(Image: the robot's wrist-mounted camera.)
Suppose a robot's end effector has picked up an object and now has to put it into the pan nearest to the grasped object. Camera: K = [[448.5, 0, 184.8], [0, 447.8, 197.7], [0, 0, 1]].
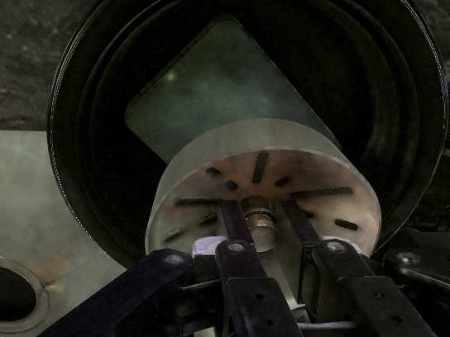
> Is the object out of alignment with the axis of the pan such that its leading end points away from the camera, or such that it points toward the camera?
toward

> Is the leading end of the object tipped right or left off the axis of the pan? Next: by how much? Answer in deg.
left, 1°

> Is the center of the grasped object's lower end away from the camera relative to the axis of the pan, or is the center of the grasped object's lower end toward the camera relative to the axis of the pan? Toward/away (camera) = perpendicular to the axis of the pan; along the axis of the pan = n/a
away

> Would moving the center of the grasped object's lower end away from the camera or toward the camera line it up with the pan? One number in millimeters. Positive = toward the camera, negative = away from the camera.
7

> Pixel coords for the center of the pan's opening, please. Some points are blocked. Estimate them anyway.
(243, 161)

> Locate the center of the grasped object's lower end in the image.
(252, 203)

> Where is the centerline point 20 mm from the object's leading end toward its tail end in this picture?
(260, 238)

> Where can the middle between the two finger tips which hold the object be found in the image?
(256, 225)

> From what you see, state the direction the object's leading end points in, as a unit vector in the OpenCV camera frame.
[-0.03, -0.63, 0.78]

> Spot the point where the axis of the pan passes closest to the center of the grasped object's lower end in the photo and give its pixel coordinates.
(249, 190)

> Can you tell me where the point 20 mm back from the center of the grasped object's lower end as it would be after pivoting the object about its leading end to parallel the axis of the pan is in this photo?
(258, 232)

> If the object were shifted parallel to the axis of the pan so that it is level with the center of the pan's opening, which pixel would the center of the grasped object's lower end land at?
(246, 174)

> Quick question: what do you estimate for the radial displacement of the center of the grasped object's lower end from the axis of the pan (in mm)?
7 mm
